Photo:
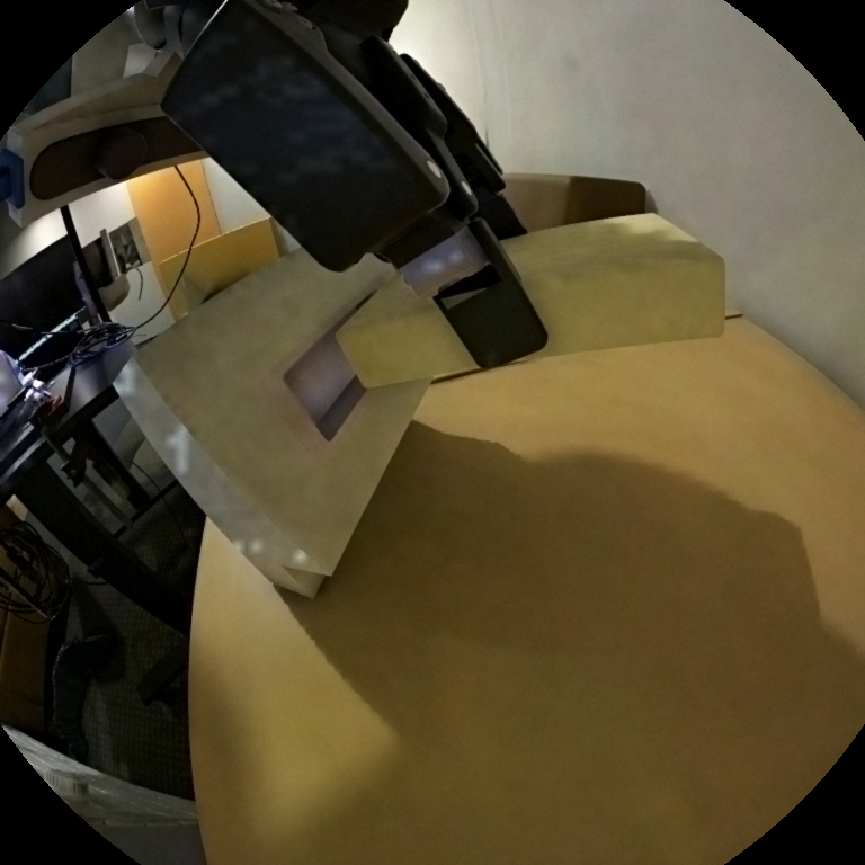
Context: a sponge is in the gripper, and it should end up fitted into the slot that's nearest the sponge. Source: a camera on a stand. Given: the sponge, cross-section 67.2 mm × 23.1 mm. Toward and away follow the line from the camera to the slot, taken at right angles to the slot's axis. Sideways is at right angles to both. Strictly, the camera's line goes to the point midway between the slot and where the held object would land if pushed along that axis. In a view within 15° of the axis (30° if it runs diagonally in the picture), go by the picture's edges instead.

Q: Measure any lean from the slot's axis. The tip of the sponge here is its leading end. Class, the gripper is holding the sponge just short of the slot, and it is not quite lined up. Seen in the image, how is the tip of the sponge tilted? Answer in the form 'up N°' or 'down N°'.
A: up 3°

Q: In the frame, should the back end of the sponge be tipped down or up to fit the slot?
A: up

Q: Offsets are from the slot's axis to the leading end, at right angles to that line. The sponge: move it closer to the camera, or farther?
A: Closer

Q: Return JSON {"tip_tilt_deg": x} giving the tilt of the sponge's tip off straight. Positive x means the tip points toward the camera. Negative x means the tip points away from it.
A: {"tip_tilt_deg": 2}

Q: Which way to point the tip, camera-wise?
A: Away from the camera.

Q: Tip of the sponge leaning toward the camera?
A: Yes

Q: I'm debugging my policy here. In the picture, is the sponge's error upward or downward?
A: Upward

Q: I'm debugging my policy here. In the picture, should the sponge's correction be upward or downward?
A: Downward

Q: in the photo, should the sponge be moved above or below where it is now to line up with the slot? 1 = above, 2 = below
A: 2
